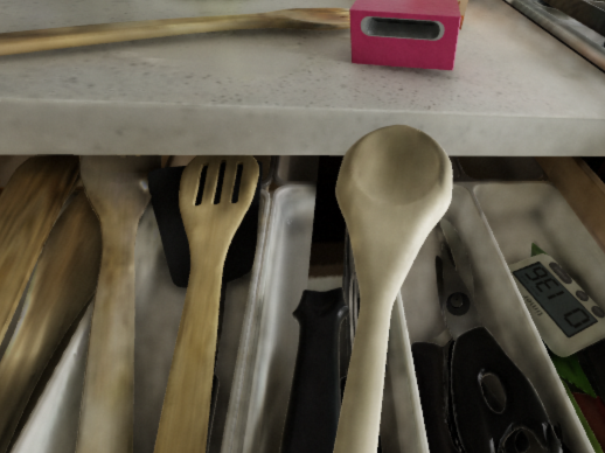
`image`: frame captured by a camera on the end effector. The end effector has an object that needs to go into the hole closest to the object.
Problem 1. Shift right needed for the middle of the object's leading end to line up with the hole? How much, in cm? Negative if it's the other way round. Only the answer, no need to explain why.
-1.05
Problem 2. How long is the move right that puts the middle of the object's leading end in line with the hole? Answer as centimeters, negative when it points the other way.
-1.05
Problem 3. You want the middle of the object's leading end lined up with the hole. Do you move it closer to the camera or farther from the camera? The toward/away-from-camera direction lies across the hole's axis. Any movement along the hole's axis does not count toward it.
Closer
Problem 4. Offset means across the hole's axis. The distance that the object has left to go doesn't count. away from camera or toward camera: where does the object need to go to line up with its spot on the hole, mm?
toward camera, 27.0 mm
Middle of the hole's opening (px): [402, 28]
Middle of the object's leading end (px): [401, 128]
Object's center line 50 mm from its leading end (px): [393, 188]
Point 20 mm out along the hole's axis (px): [400, 37]
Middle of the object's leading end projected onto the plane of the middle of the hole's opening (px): [410, 65]
